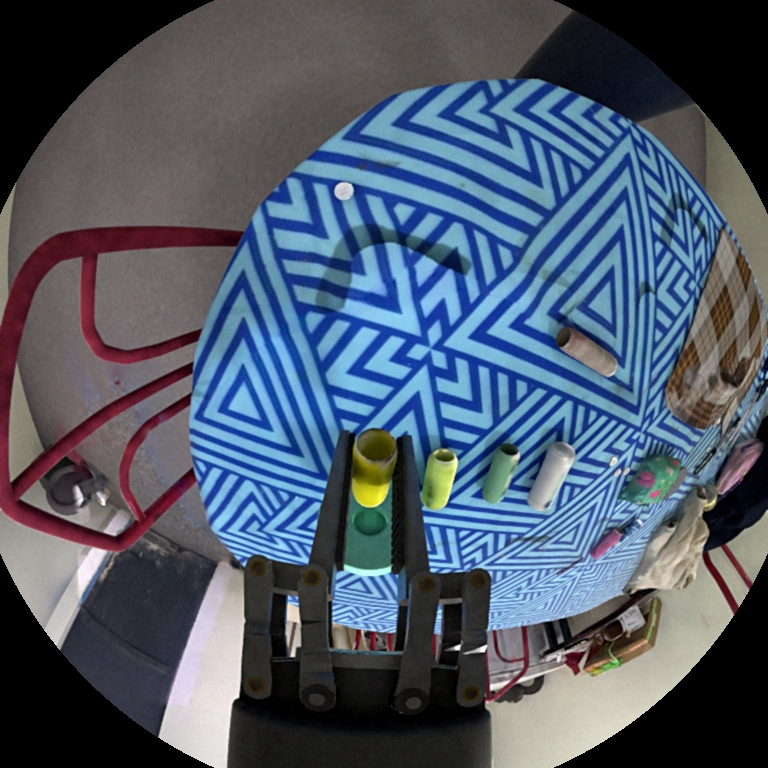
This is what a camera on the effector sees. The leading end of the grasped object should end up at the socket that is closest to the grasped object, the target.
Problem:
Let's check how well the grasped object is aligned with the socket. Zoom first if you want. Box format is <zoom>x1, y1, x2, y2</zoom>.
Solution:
<zoom>260, 390, 450, 580</zoom>
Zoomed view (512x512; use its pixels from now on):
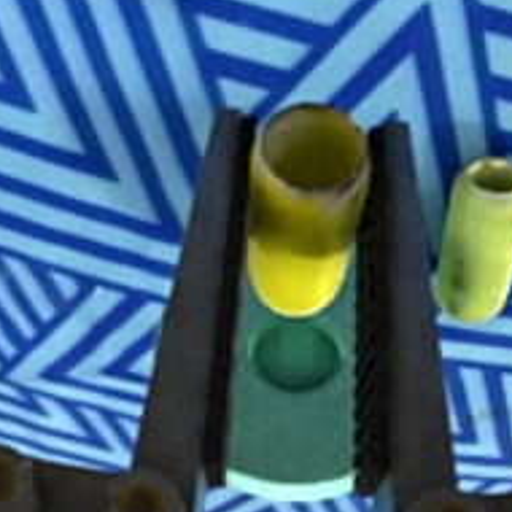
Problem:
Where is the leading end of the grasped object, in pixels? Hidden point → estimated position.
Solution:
(295, 279)
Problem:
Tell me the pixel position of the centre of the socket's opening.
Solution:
(296, 348)
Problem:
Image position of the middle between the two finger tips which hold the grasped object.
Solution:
(308, 159)
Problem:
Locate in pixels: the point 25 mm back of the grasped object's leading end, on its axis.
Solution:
(301, 231)
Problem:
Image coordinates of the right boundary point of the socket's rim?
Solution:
(344, 348)
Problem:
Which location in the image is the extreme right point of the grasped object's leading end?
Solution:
(335, 279)
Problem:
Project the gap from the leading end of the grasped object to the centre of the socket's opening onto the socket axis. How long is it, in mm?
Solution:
35.3 mm
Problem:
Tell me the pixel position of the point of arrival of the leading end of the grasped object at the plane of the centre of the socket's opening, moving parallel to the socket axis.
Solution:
(295, 338)
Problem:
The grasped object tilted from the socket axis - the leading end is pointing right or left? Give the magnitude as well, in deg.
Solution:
3° left
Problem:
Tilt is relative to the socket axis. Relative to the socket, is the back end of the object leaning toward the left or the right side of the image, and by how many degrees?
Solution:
Toward the right side, 3 degrees
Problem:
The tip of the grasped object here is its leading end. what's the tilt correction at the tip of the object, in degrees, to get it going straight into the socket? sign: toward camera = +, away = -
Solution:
+5°
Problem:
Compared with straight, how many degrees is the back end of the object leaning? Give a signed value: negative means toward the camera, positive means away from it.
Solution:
-5°
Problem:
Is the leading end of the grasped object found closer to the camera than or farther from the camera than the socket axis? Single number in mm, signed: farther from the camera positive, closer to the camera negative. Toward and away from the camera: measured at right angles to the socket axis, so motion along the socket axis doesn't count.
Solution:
3.2
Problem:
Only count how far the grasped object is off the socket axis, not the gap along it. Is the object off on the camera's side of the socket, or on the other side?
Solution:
the other side
